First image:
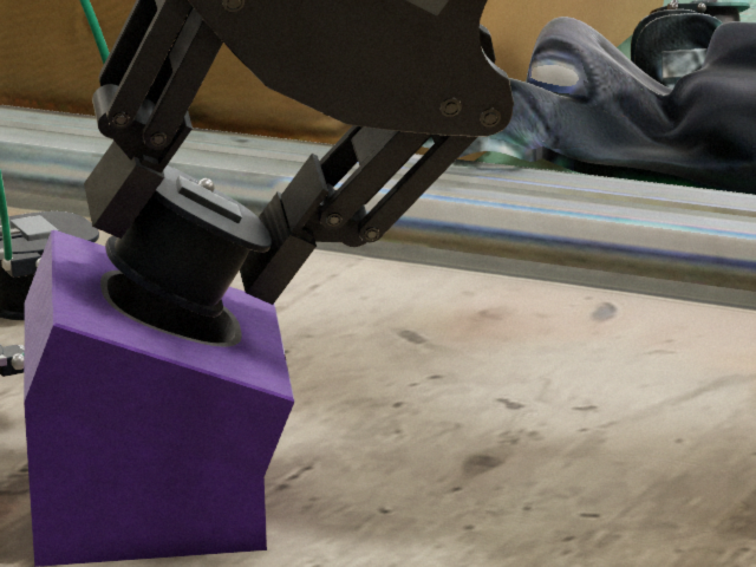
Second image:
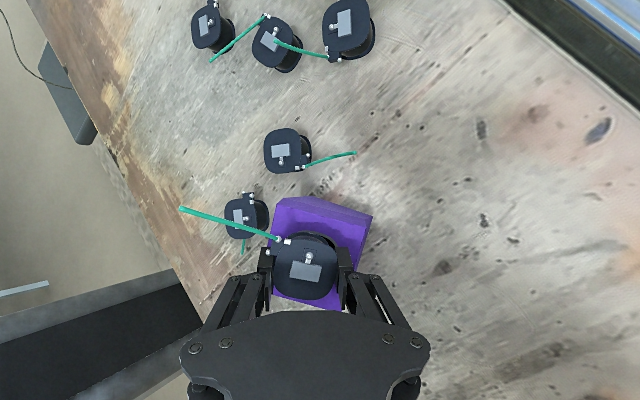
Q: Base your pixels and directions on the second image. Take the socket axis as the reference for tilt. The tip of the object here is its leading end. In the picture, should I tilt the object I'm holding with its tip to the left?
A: No

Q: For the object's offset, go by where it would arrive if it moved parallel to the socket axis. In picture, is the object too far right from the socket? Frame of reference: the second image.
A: No

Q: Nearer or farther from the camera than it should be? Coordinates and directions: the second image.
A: nearer

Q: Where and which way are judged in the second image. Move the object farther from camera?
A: Yes

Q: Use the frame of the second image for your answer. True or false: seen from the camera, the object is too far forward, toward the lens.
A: True

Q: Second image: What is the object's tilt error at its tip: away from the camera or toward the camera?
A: The tip is off by 4° away from the camera.

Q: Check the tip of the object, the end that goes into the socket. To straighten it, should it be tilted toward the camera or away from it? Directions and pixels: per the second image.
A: Toward the camera
